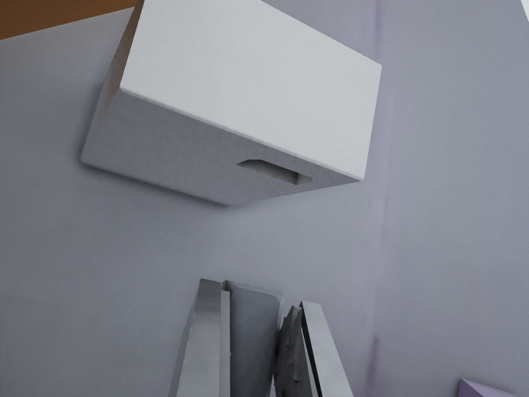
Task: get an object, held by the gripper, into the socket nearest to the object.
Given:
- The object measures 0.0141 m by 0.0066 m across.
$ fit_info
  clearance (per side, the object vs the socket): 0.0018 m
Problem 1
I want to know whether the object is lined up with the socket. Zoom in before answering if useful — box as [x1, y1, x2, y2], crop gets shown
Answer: [130, 67, 460, 397]
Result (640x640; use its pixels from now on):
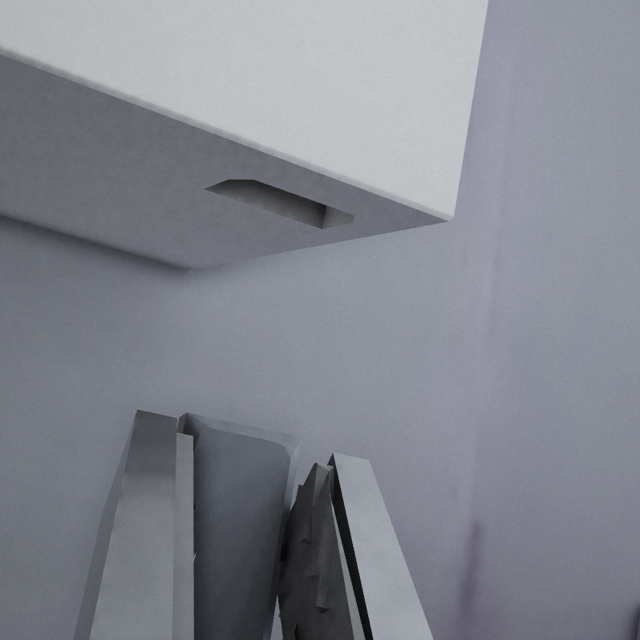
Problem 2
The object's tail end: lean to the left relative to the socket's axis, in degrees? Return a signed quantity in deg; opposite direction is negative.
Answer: -1
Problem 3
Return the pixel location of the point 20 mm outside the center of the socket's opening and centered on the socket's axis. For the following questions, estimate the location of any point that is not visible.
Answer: [252, 364]
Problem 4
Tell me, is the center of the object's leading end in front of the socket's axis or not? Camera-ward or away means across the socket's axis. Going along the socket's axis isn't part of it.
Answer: no
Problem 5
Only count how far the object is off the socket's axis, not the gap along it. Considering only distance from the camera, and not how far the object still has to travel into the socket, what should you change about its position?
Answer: Move it closer to the camera
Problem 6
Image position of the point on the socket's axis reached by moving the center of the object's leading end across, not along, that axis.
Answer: [239, 425]
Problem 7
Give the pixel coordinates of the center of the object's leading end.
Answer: [241, 426]
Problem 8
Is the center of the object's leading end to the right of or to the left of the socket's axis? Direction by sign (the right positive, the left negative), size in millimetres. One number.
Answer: +0.3
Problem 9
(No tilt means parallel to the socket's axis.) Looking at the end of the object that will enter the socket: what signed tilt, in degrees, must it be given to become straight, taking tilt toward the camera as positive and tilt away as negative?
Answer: 8°
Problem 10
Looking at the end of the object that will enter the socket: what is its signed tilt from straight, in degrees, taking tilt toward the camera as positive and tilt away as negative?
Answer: -8°
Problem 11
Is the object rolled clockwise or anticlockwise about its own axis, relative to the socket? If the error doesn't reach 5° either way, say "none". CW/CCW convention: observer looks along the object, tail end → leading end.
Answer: anticlockwise
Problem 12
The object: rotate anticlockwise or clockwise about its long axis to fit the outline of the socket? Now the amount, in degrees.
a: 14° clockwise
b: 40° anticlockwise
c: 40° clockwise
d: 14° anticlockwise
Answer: a
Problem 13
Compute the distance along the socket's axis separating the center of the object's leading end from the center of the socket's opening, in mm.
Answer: 27.2 mm
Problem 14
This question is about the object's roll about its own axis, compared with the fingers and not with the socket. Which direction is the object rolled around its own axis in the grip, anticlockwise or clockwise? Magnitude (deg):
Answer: anticlockwise, 1°
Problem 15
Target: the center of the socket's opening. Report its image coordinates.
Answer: [284, 204]
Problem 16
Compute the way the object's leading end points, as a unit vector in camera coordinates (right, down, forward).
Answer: [0.17, -0.93, 0.34]
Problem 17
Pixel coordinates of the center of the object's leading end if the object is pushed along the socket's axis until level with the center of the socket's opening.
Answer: [286, 208]
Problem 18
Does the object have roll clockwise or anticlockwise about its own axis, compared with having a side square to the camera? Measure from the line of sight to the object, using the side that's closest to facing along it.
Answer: clockwise
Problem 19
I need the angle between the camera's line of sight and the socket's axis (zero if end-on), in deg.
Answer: 75°
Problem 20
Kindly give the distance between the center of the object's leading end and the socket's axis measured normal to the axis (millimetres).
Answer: 1.7 mm
